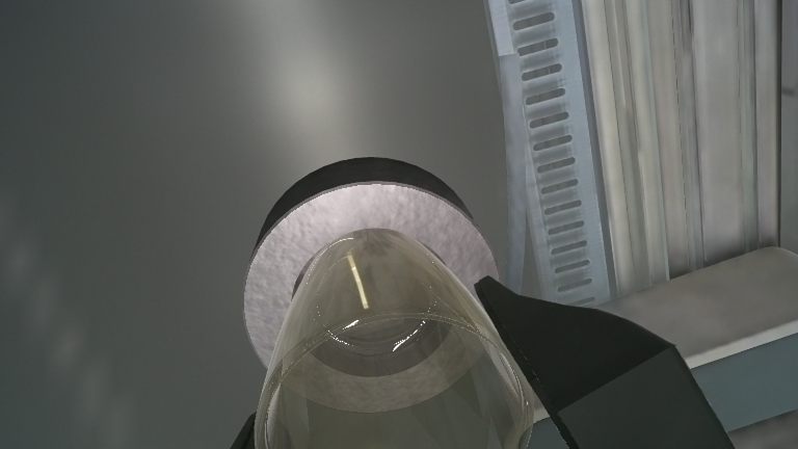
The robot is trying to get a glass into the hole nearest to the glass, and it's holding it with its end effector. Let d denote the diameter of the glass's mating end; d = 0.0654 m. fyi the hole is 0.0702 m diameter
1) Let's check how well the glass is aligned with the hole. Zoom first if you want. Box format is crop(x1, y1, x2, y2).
crop(210, 0, 620, 410)
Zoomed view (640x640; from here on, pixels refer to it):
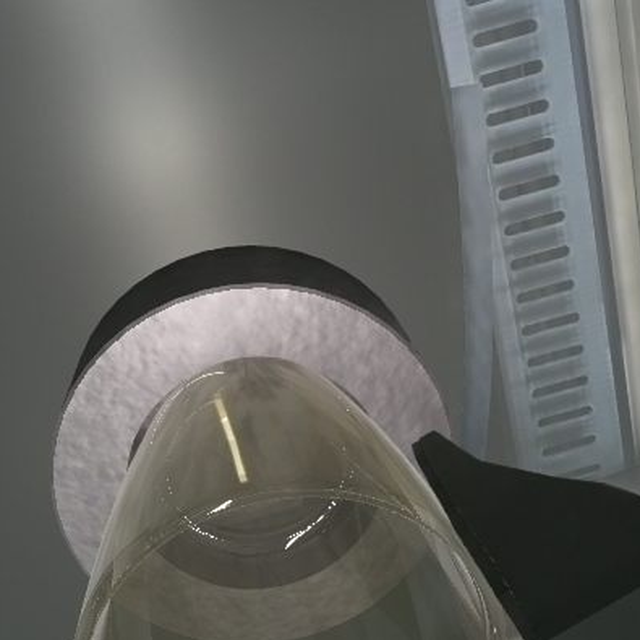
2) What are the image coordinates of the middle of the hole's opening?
(257, 480)
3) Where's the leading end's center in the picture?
(254, 455)
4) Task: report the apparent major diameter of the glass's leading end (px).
217
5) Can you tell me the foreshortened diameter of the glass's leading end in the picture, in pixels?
191
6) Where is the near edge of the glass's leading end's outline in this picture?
(242, 355)
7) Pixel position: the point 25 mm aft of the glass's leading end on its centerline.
(263, 507)
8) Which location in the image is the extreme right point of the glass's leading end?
(360, 440)
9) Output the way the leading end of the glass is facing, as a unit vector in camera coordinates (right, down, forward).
[-0.12, -0.36, 0.92]
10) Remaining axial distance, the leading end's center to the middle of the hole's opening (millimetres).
14 mm
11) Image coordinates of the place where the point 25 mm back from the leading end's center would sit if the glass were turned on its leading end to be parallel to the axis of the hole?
(260, 506)
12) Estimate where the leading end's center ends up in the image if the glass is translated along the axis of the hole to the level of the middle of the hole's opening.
(251, 431)
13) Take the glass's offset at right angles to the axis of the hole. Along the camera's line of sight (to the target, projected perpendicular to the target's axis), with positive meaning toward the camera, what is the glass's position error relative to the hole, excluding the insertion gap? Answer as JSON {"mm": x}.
{"mm": 15}
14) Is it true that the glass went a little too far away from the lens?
No
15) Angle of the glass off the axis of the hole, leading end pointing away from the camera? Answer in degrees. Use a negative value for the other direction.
-1
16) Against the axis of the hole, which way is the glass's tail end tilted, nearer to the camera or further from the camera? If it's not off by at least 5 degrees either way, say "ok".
ok
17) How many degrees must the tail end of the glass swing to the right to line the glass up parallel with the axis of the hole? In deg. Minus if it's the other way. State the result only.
-1
